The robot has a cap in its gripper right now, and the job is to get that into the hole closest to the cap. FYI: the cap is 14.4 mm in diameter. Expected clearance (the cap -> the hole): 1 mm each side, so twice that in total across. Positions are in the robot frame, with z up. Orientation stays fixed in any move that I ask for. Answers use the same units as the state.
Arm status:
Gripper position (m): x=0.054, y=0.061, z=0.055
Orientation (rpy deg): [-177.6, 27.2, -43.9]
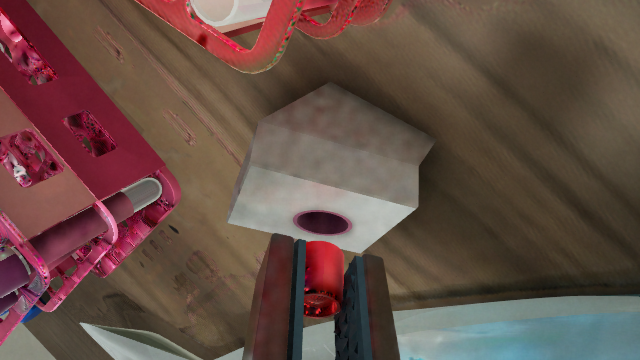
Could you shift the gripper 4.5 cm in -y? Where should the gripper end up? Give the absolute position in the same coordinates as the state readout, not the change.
x=0.054, y=0.016, z=0.055
